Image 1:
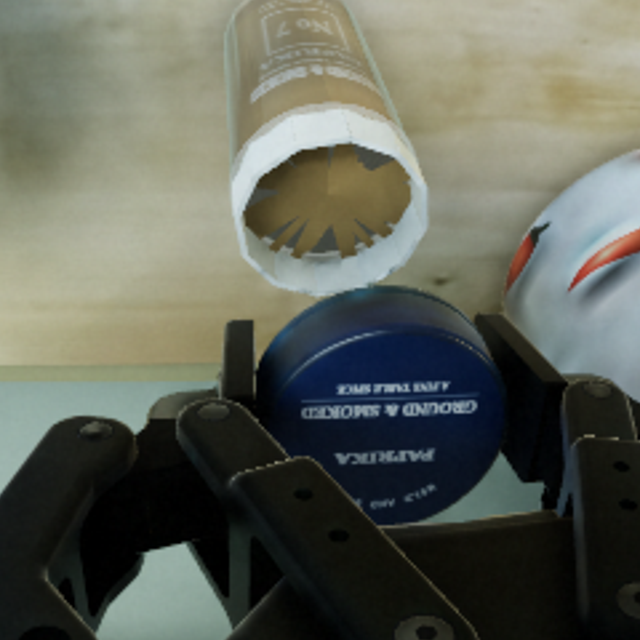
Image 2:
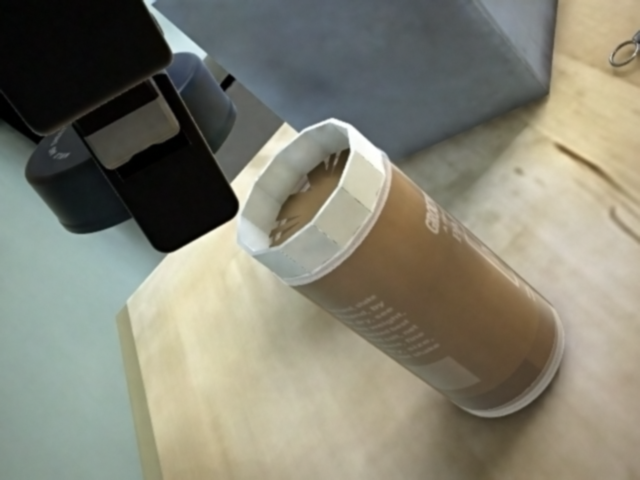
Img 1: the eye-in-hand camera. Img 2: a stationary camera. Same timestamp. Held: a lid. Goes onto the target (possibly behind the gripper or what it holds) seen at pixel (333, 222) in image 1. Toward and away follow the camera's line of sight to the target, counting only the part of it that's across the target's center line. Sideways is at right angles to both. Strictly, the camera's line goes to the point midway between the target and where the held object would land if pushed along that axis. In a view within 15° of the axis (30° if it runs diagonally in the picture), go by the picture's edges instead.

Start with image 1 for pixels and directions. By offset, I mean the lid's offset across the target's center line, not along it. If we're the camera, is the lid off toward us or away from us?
away from us
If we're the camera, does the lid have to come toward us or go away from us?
toward us
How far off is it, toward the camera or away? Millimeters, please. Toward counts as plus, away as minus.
-19 mm
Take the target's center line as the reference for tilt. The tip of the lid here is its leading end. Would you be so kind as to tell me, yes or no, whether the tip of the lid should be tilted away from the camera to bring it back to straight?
No
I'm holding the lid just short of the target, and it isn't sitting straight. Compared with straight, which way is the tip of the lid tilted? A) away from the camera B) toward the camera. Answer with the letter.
A
